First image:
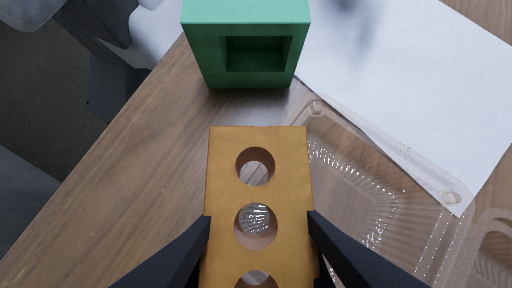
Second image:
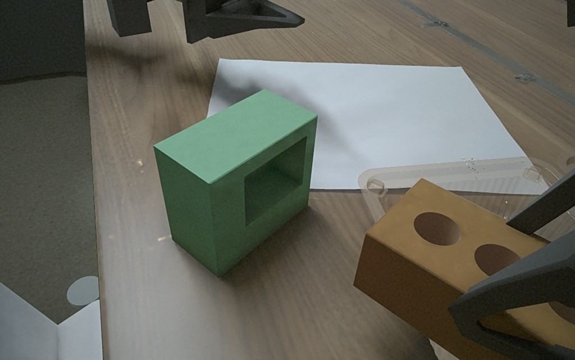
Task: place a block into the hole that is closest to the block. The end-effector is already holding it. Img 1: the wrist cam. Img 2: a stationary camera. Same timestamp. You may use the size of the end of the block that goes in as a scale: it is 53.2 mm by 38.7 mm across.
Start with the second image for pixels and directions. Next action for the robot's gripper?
Shift the block 8.1 mm down in the image and 9.7 mm farther from the camera. Then guide it straight in.
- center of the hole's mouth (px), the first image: (255, 56)
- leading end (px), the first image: (256, 136)
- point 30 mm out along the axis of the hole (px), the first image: (256, 87)
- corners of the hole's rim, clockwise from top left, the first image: (218, 35), (293, 35), (284, 71), (226, 72)
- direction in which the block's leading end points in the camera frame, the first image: [-0.01, -0.96, 0.29]
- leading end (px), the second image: (387, 230)
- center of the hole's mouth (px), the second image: (276, 180)
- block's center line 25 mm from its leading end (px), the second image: (432, 257)
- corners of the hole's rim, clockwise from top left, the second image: (244, 177), (306, 135), (302, 183), (245, 227)
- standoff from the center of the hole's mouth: 74.5 mm
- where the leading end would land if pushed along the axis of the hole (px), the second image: (276, 165)
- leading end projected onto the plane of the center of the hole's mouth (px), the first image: (255, 43)
